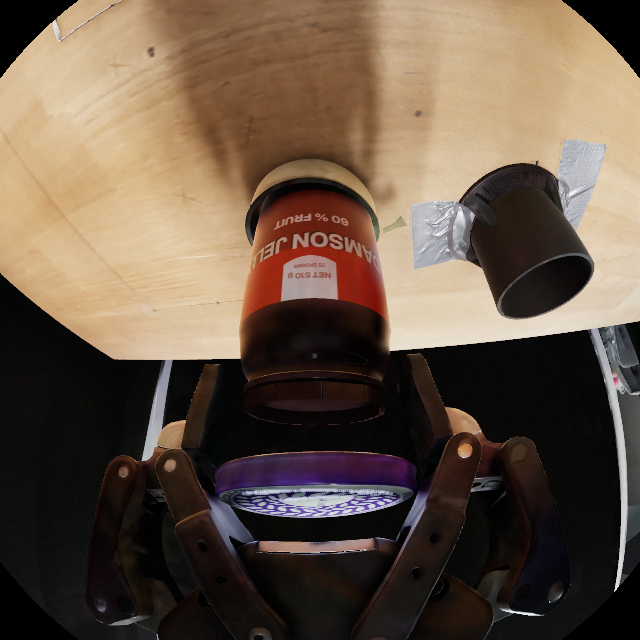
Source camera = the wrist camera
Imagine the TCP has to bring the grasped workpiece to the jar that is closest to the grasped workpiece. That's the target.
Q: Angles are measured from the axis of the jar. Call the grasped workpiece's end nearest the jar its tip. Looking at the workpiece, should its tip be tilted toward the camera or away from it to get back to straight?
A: toward
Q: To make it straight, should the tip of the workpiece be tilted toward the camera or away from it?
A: The tip should be tilted 18° toward the camera.
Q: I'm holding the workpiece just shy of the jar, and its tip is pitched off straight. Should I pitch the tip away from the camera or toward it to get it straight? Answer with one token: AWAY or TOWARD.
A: TOWARD
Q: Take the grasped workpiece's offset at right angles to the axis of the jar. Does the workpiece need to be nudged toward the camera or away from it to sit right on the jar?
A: Away from it
